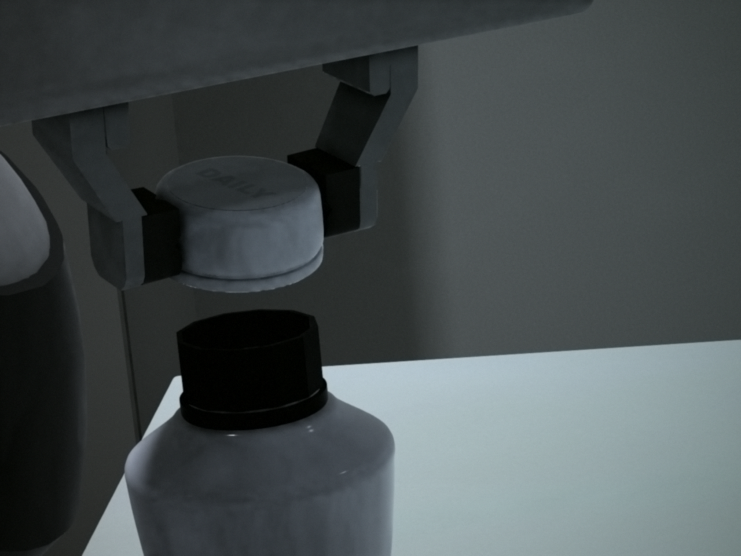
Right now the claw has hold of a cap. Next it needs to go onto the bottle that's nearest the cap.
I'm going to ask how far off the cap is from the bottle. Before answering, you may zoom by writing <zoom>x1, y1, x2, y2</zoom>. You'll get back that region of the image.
<zoom>120, 80, 440, 400</zoom>
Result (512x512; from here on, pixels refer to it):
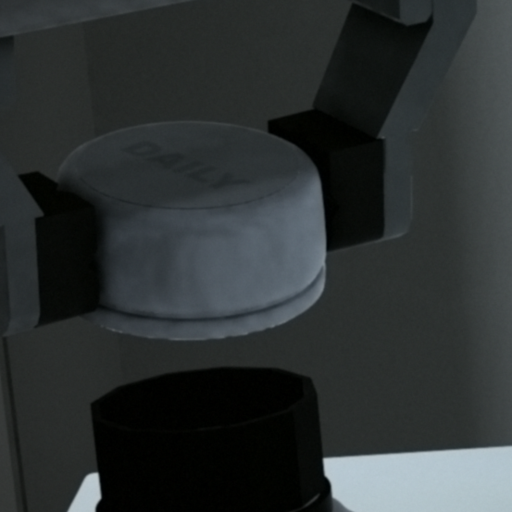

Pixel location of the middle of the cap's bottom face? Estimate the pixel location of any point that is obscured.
[189, 282]

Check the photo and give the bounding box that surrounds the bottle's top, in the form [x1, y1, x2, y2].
[89, 366, 317, 432]

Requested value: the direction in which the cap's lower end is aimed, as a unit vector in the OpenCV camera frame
[-0.03, 0.90, 0.43]

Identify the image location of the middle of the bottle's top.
[203, 398]

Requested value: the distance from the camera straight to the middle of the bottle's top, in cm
43.0 cm

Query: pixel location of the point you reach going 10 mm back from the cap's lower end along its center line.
[188, 220]

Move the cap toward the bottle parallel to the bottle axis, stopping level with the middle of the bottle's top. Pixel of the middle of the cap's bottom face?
[201, 399]

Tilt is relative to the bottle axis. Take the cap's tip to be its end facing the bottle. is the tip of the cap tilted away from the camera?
yes

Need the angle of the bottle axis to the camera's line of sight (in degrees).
74
